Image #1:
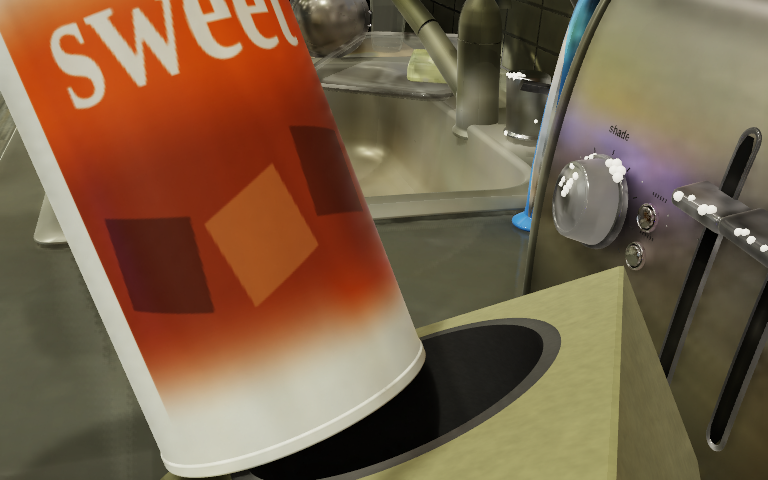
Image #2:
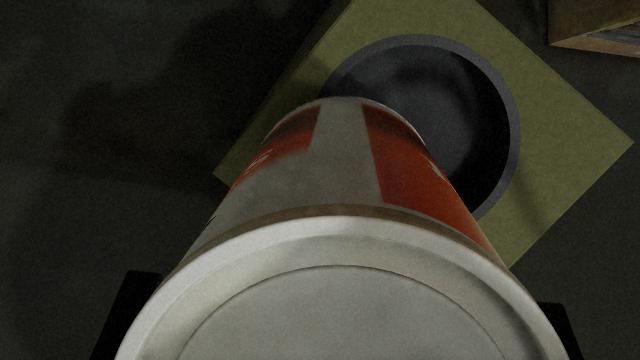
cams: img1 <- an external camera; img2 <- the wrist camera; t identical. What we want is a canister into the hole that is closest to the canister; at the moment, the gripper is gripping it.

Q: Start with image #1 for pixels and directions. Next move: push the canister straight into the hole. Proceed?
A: No. Shift the canister 23.7 mm right and 24.8 mm closer to the camera. Then push it straight in.
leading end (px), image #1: (297, 401)
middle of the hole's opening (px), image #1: (393, 393)
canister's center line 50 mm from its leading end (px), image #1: (228, 233)
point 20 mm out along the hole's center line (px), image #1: (362, 320)
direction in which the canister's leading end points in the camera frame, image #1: [0.35, 0.93, 0.13]
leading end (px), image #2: (342, 186)
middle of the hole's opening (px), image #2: (413, 141)
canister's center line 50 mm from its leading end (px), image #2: (342, 220)
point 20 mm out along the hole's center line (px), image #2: (416, 151)
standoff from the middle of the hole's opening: 1.8 mm
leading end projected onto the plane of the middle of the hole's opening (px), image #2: (342, 185)
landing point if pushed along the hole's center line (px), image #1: (299, 406)
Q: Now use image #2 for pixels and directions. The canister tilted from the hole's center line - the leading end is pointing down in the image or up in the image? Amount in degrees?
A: down, 1°
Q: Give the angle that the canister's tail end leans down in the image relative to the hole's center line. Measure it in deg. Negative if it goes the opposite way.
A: -1
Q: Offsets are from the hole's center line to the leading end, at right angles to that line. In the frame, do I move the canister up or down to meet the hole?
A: up
